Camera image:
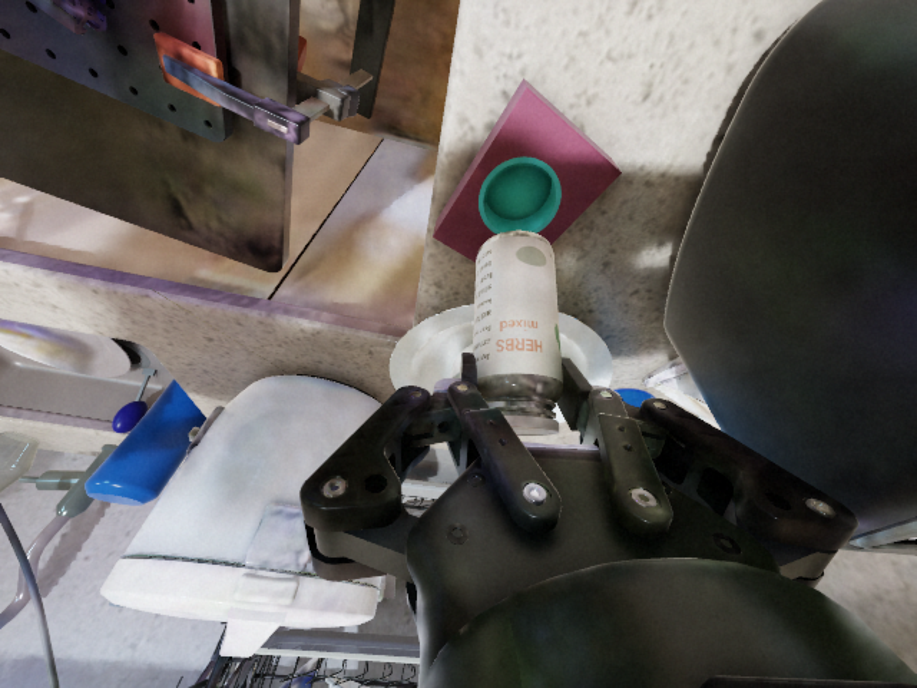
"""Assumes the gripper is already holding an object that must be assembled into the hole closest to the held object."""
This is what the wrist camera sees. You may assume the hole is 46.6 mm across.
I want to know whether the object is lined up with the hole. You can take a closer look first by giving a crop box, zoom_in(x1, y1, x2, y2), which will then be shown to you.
zoom_in(300, 50, 780, 530)
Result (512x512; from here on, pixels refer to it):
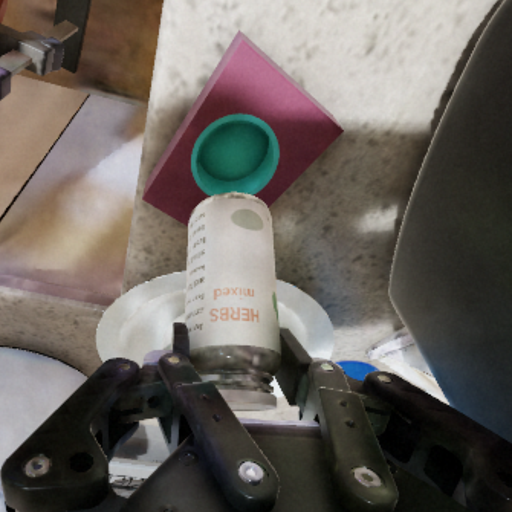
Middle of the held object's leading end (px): (229, 216)
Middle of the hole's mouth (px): (234, 161)
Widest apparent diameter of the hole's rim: 81 px
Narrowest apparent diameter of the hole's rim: 72 px
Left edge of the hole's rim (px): (196, 169)
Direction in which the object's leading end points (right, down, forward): [0.05, -0.93, 0.36]
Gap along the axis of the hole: 37.9 mm
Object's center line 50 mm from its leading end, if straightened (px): (234, 275)
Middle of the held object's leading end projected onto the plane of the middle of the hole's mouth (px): (226, 184)
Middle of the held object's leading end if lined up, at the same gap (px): (238, 193)

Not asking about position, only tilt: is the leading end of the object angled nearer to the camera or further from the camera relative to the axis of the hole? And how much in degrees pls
Nearer, 20 degrees

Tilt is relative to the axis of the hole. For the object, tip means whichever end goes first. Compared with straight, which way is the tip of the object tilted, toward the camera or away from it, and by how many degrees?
Toward the camera, 20°

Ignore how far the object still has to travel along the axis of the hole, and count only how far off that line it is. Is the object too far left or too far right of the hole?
left

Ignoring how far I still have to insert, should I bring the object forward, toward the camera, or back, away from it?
I should bring it forward.

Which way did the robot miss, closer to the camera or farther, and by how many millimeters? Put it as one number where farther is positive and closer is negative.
+13.5 mm

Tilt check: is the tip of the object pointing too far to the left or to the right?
right

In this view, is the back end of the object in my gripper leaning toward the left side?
Yes
